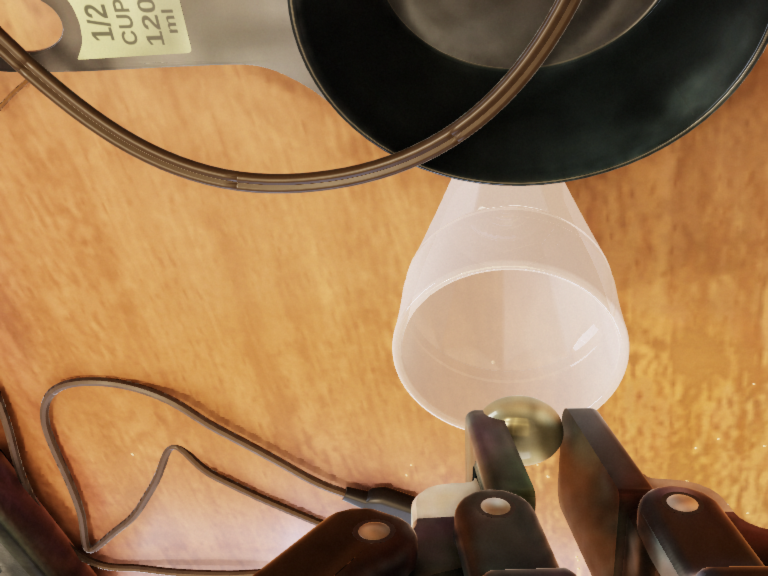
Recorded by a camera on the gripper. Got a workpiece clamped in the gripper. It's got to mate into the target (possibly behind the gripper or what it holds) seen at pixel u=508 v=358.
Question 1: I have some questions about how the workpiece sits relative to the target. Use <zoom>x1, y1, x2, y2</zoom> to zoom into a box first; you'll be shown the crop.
<zoom>290, 196, 670, 576</zoom>
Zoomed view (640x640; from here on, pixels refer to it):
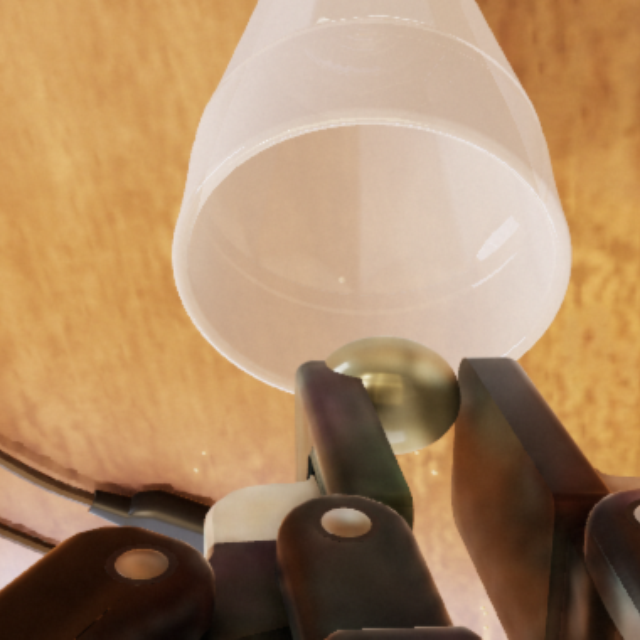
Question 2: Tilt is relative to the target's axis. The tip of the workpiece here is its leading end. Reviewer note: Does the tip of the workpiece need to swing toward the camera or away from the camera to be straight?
The tip needs to swing 4° away from the camera.
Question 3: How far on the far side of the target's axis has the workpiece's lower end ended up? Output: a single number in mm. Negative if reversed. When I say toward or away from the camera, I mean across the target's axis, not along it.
+1
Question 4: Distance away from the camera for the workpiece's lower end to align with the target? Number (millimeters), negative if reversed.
-1
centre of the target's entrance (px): (368, 273)
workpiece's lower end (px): (386, 373)
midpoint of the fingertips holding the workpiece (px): (401, 432)
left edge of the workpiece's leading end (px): (317, 371)
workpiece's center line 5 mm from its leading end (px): (385, 406)
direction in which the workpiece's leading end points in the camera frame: [0.13, -0.66, 0.74]
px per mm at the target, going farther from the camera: 5.8
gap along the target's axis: 17 mm
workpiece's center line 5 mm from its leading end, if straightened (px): (387, 404)
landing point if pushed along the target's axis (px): (383, 276)
